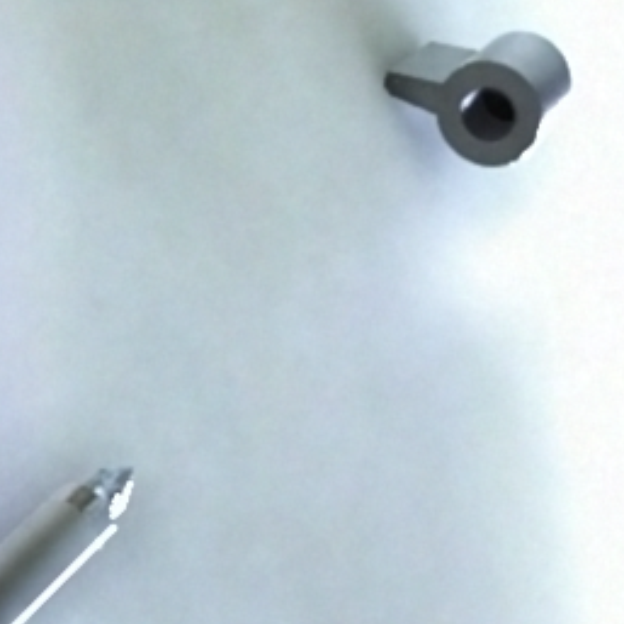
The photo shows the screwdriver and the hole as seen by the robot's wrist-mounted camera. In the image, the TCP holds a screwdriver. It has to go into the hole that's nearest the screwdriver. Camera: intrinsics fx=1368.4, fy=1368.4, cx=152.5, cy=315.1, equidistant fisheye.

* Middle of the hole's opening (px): (488, 114)
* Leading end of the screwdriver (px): (130, 468)
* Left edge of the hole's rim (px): (461, 110)
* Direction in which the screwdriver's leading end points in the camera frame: [0.51, -0.44, 0.74]
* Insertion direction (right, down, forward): [0.46, -0.37, 0.81]
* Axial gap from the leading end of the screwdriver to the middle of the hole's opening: 181.5 mm
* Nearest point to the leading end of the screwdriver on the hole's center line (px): (160, 438)
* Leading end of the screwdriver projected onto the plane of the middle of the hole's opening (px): (469, 134)
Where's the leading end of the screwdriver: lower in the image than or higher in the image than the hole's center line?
Lower
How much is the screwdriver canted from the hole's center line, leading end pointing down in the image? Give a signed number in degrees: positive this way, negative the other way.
-5
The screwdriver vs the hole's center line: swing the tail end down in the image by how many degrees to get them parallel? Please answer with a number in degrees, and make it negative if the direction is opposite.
-5
